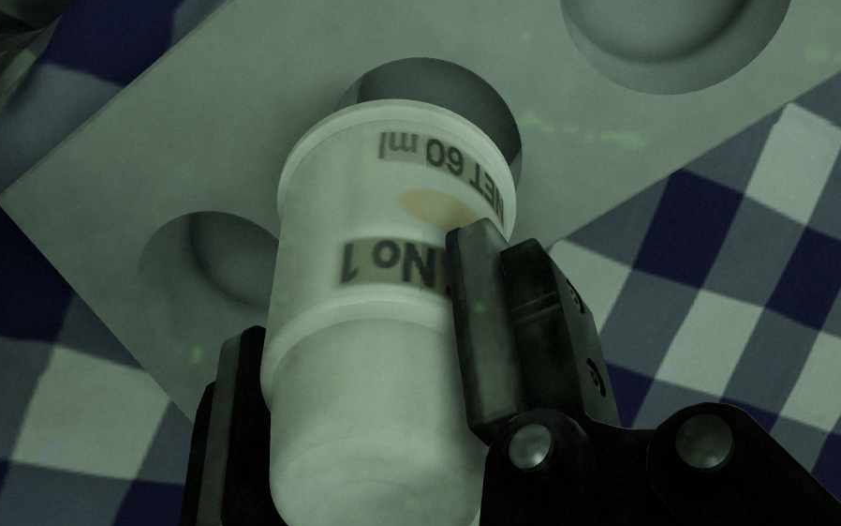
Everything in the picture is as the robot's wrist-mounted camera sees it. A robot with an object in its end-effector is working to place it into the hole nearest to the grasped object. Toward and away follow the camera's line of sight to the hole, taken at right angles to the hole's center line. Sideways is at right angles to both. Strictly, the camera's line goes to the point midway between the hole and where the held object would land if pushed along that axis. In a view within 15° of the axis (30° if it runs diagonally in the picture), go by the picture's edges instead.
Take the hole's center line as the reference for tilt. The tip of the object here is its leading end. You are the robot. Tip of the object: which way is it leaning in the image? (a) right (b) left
b
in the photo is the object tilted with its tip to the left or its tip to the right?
left
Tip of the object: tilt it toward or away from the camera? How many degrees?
Away, 11°
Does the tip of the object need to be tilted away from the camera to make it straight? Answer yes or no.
yes
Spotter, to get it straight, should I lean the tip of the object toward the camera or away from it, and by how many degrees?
Away from the camera, 11°
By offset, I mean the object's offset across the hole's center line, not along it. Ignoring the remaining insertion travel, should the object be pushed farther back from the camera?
Yes.
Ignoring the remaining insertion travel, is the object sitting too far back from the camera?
No.
